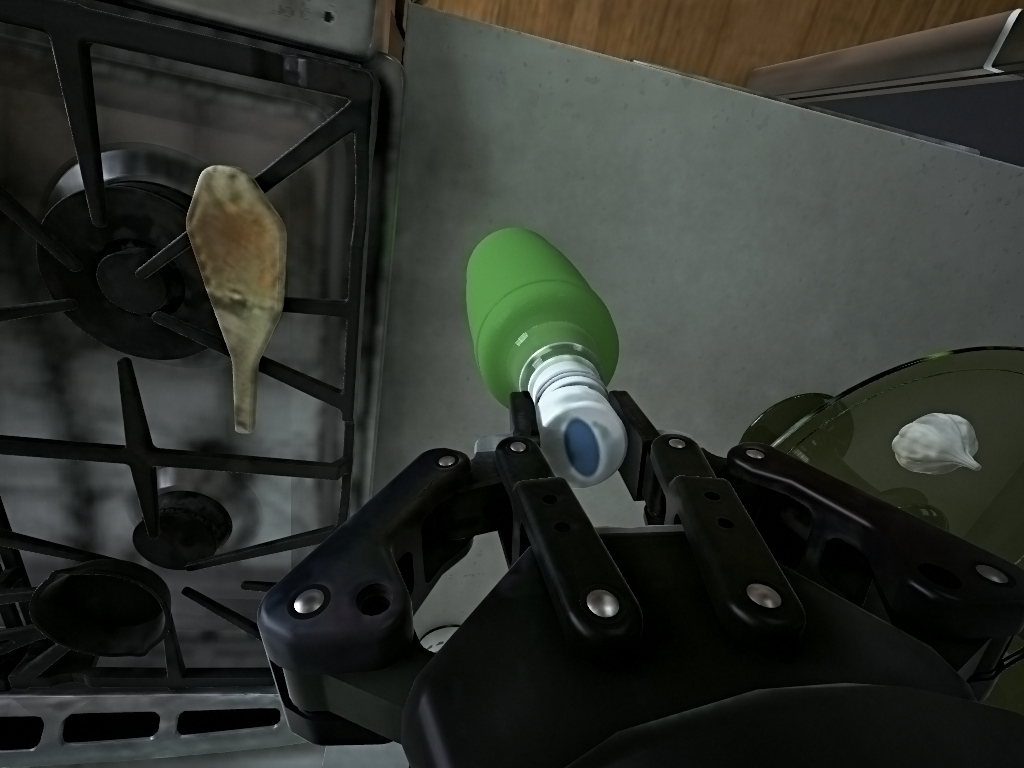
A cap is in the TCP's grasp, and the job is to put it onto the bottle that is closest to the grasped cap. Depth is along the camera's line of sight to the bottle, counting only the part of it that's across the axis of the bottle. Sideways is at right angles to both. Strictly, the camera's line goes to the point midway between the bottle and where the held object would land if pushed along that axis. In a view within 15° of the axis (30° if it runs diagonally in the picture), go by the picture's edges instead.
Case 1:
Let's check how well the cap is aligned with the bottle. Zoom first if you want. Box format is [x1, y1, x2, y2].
[490, 330, 630, 470]
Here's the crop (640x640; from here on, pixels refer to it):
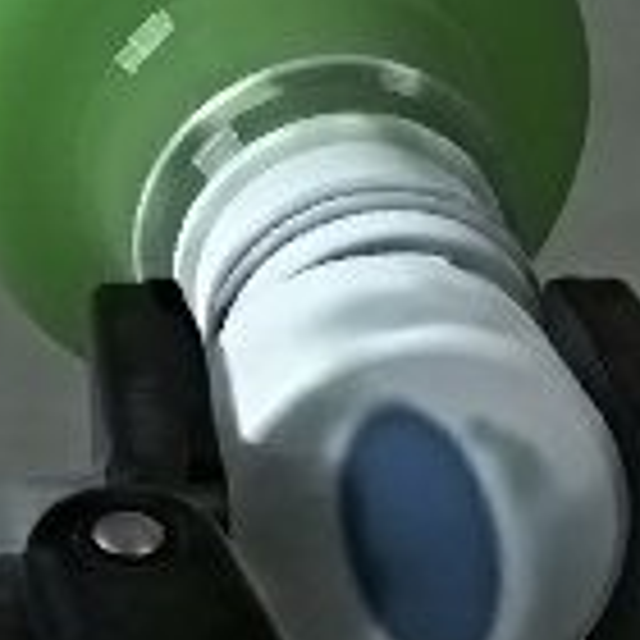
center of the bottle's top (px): (391, 381)
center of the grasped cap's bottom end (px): (374, 444)
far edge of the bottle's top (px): (446, 504)
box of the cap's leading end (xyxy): [176, 254, 569, 624]
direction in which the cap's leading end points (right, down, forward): [-0.07, -0.30, 0.95]
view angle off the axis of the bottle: 34 deg
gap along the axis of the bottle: 7 mm
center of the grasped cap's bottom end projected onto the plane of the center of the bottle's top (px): (354, 398)
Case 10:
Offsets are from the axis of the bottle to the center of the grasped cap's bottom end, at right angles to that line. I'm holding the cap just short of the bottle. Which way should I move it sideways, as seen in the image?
Right.
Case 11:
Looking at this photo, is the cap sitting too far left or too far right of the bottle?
It's sitting too far left.
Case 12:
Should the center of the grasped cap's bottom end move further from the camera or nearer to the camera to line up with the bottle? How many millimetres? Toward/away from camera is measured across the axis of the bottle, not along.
0 mm
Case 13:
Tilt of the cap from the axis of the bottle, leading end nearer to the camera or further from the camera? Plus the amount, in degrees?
10 deg further
